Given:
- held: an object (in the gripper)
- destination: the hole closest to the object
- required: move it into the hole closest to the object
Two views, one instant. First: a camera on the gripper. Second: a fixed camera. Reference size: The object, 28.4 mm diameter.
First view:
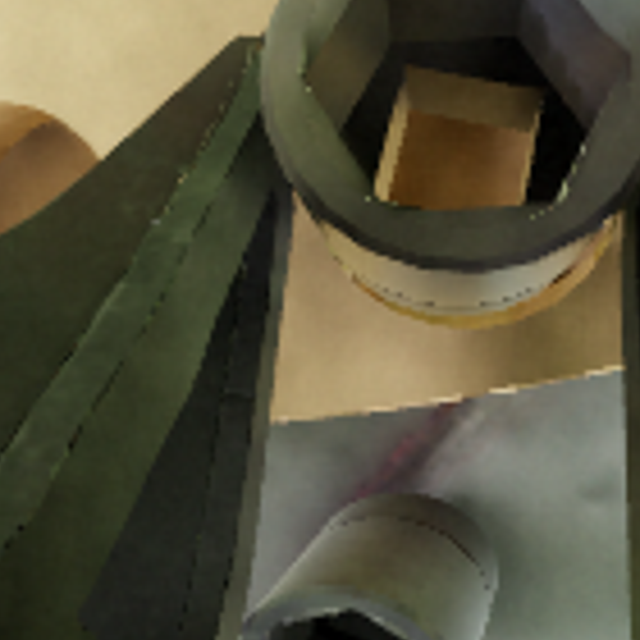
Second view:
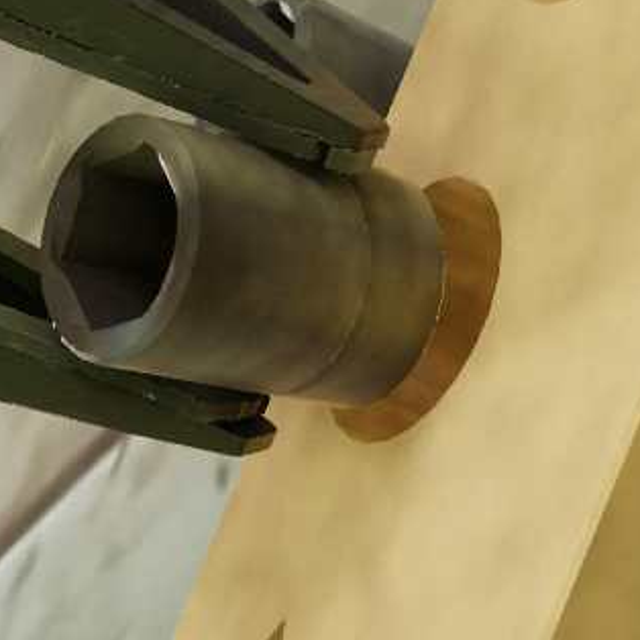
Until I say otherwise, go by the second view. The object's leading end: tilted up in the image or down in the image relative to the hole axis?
up

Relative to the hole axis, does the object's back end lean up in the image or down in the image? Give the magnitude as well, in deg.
down, 10°

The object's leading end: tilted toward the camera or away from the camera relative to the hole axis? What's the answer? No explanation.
away

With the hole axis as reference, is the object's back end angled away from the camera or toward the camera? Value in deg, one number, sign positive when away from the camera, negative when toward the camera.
-12

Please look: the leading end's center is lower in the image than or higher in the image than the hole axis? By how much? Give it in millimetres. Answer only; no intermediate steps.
0.0 mm
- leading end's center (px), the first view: (457, 179)
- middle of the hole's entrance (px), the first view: (464, 175)
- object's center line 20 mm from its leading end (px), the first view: (460, 131)
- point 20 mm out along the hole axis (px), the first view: (435, 179)
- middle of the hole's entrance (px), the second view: (412, 309)
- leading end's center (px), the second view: (368, 288)
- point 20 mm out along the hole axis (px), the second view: (275, 246)
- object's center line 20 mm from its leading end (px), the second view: (237, 262)
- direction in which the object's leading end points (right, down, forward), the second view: [0.77, 0.16, 0.61]
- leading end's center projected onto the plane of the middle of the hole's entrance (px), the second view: (411, 308)
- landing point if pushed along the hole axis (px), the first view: (465, 178)
